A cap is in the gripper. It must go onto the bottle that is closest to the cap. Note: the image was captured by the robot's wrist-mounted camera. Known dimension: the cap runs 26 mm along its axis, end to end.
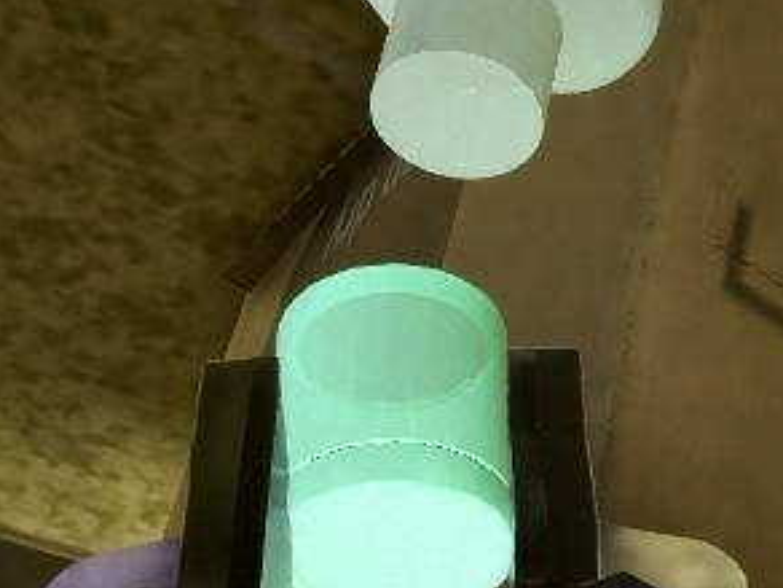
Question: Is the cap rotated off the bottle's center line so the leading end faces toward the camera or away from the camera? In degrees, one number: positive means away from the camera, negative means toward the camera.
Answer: +2
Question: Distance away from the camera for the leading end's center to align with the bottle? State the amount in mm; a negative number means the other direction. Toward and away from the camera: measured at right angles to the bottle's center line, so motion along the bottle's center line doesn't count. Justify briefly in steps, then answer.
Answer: Leading end at (391, 338), bottle at (456, 116)
Gap along the axis ≈ 20.7 mm
Pushed straight on, it lands at (430, 186)
Its miss has a component of 74.8 px away from the camera
Scale that way ≈ 6.88 px/mm
Offset = 74.8 / 6.88 = 10.9 mm
Final answer: -10.9
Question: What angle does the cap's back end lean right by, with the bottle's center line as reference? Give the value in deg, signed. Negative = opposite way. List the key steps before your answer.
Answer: Leading end at (391, 338)
20 mm back along its center line: (393, 505)
If it were straight, that would be at (349, 502)
The difference has a component of 43.1 px right
At about 10.83 px/mm, that's 43.1 / 10.83 = 4.0 mm
Its back end leans asin(4.0 / 20) = 12° that way, so its leading end points left
Final answer: +12
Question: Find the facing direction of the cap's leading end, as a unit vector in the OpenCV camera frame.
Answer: [0.02, -0.80, 0.60]
